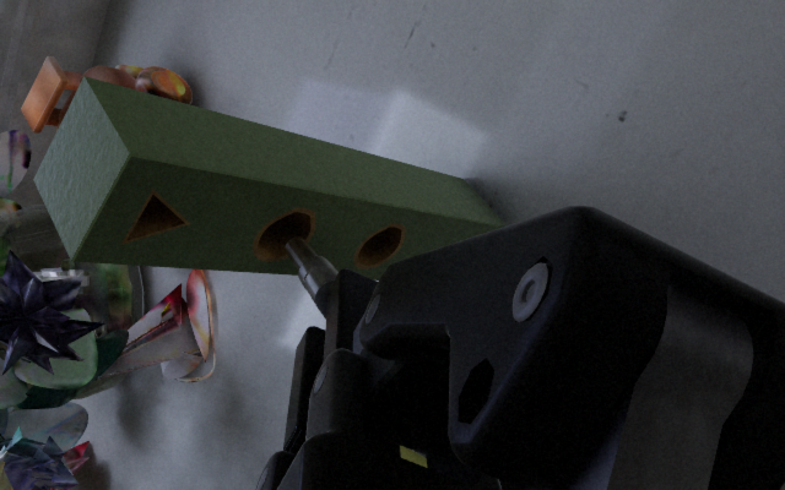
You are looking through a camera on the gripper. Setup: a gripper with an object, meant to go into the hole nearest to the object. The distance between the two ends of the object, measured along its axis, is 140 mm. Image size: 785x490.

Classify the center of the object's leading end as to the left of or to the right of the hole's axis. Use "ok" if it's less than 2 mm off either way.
ok
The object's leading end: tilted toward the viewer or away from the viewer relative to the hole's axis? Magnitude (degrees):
away, 12°
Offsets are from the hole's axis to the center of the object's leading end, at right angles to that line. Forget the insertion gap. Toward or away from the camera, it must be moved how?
Toward the camera
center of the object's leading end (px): [294, 245]
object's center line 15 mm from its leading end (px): [320, 278]
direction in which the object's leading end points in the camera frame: [-0.51, -0.54, 0.67]
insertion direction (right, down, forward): [-0.54, -0.67, 0.50]
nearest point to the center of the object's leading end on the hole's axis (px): [291, 242]
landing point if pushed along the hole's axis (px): [289, 238]
